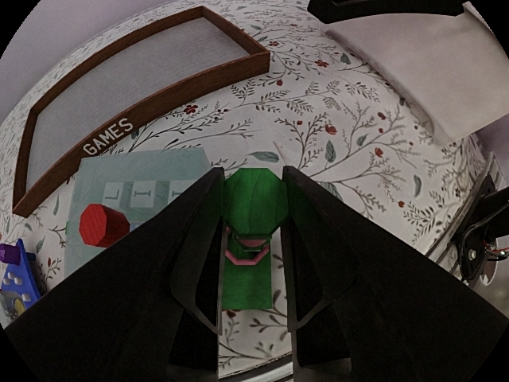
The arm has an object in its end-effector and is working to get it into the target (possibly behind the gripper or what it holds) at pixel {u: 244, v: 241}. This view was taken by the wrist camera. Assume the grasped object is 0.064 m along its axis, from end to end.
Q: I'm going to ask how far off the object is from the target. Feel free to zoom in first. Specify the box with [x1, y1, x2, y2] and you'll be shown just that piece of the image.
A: [190, 190, 290, 290]
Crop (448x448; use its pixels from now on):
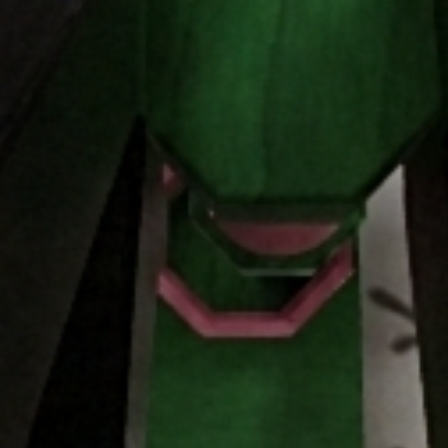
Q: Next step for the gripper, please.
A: Swing the object's tail end 4° down in the image, pivoting on its lower end. Move the object 5 mm left and 4 mm down in the image. Then slide it straight in.
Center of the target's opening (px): [244, 230]
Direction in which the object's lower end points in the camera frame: [-0.02, 0.37, 0.93]
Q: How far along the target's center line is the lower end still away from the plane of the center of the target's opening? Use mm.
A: Hard to tell from nearly end-on: about 5 to 19 mm. A side view would help.
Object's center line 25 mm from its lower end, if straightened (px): [277, 172]
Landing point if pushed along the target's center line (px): [277, 204]
